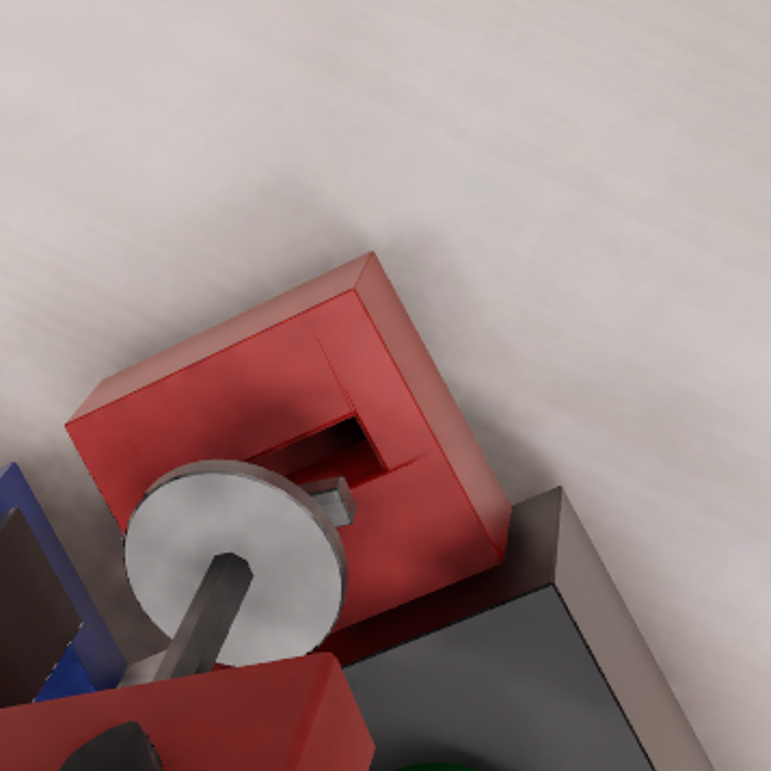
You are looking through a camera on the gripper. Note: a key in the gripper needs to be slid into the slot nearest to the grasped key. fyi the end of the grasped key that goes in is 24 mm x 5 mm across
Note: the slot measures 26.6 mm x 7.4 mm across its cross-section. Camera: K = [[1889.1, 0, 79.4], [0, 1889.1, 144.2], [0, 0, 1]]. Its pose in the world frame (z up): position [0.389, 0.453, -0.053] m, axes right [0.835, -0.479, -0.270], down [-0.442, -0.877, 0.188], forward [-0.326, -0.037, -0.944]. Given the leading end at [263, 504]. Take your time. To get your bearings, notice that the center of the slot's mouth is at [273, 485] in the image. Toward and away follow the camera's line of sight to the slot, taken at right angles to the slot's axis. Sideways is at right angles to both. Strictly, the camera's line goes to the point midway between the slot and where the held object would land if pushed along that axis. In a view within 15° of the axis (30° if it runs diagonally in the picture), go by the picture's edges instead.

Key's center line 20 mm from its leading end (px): [219, 596]
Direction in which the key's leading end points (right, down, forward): [0.33, -0.35, 0.88]
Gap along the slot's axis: 6.2 mm
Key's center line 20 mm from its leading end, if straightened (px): [230, 571]
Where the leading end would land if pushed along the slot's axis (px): [272, 486]
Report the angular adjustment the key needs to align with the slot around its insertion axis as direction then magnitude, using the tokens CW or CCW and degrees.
CCW 8.4
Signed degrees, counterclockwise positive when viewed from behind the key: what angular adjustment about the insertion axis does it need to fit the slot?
+8.4
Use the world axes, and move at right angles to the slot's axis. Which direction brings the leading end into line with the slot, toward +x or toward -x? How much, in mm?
0.2 mm +x
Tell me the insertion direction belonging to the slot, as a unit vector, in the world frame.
[0.00, 0.00, -1.00]
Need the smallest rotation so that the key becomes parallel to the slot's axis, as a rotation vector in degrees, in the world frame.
[-7, 8, 0]
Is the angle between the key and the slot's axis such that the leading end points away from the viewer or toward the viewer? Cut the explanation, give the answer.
Toward
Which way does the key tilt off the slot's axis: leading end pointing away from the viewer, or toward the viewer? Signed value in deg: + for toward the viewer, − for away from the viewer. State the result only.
10.4
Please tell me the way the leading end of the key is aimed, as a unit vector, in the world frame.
[0.14, 0.11, -0.98]
